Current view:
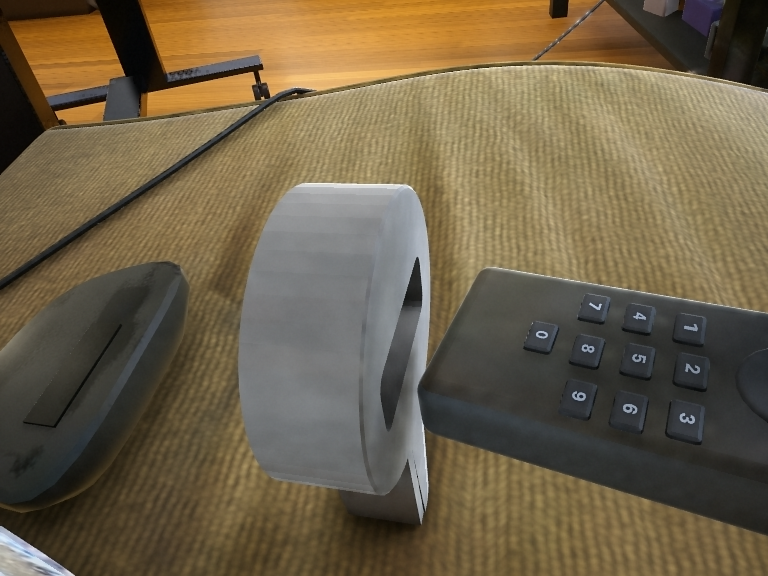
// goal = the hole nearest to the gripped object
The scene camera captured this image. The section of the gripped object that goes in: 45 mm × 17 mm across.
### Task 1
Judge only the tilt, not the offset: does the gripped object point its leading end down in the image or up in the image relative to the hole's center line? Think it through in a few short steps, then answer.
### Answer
Leading end at [451, 341]
50 mm back along its center line: [680, 394]
If it were straight, that would be at [678, 360]
The difference has a component of 33.0 px down in the image
At about 4.75 px/mm, that's 33.0 / 4.75 = 6.9 mm
Its tail end leans asin(6.9 / 50) = 8° that way, so its leading end points up in the image
Answer: up
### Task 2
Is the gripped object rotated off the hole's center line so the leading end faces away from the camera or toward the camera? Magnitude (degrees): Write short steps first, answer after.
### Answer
If it were straight, the gripped object would be seen about 83° from end-on
It's seen about 72° from end-on
Its tail end leans 83 - 72 = 11° toward the camera, so its leading end points away from the camera
Answer: away, 11°
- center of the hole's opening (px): [404, 337]
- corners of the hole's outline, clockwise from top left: [418, 250], [423, 301], [388, 439], [378, 387]
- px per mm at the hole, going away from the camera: 0.8
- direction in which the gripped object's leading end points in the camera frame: [-0.89, -0.18, 0.42]
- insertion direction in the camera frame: [-0.97, -0.06, 0.24]
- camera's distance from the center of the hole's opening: 14.5 cm
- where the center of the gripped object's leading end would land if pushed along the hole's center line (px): [404, 338]
